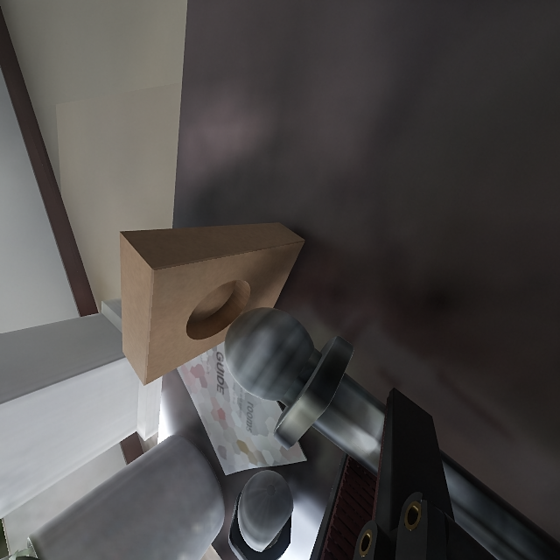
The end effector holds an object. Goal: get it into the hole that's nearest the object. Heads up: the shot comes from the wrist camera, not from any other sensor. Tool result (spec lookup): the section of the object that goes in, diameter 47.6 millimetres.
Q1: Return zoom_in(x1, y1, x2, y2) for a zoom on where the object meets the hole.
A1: zoom_in(80, 220, 360, 500)
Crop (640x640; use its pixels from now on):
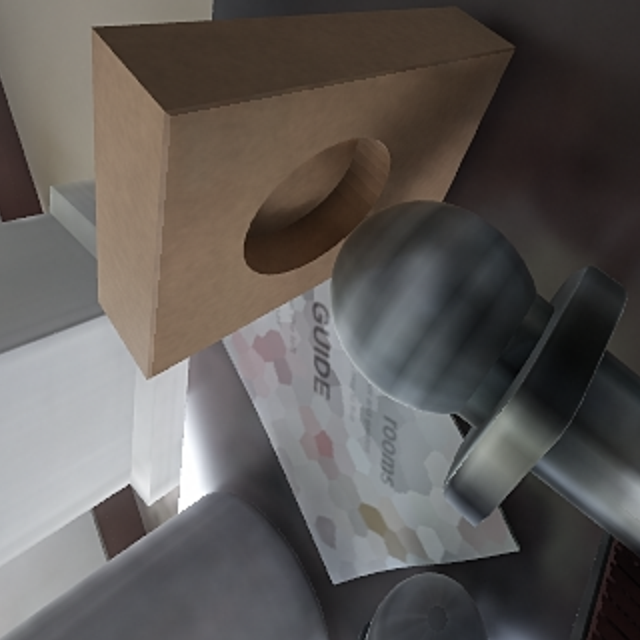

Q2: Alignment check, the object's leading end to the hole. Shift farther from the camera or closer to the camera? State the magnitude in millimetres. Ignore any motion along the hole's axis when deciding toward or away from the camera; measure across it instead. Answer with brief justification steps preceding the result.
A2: Leading end at [354, 236], hole at [324, 208]
Gap along the axis ≈ 9.1 mm
Pushed straight in, it lands at [335, 216]
Its miss has a component of 14.0 px farther from the camera
Scale that way ≈ 1.54 px/mm
Offset = 14.0 / 1.54 = 9.1 mm
So: 9.1 mm closer

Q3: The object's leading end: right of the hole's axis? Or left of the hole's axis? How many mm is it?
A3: 0.6 mm right

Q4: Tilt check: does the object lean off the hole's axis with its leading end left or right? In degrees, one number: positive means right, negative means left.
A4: -7

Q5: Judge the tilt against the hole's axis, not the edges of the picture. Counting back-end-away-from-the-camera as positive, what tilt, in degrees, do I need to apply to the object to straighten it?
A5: -7 degrees

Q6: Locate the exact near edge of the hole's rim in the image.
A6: [290, 173]

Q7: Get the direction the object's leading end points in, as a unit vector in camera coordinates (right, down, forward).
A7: [-0.80, -0.55, 0.25]

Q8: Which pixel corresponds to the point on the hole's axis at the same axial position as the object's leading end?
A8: [343, 228]

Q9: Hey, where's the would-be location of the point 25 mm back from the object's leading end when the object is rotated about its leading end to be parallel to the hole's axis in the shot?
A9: [410, 294]
